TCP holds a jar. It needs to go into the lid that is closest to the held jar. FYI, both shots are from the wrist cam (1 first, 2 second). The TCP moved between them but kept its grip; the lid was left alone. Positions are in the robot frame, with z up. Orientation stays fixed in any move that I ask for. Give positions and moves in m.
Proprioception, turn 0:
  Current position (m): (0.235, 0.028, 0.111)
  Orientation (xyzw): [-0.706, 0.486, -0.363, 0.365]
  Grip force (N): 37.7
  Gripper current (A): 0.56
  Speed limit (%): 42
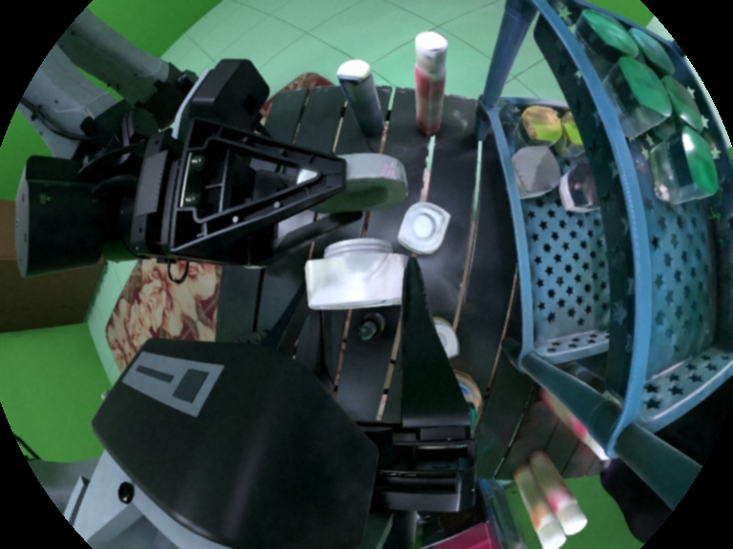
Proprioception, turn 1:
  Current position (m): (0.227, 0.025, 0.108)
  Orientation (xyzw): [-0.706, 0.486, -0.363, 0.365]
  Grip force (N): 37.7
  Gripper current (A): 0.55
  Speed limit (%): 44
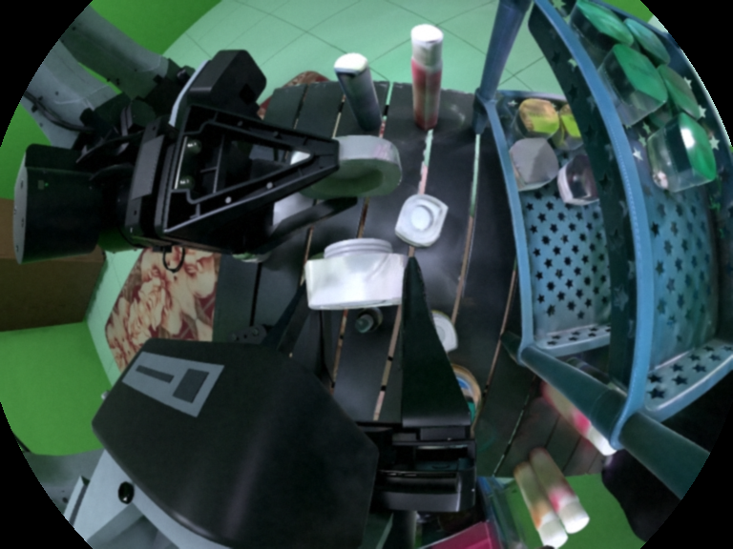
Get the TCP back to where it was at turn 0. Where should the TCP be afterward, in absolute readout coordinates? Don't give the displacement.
(0.235, 0.028, 0.111)
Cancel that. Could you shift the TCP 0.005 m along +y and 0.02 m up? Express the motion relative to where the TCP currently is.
(0.000, 0.005, 0.020)
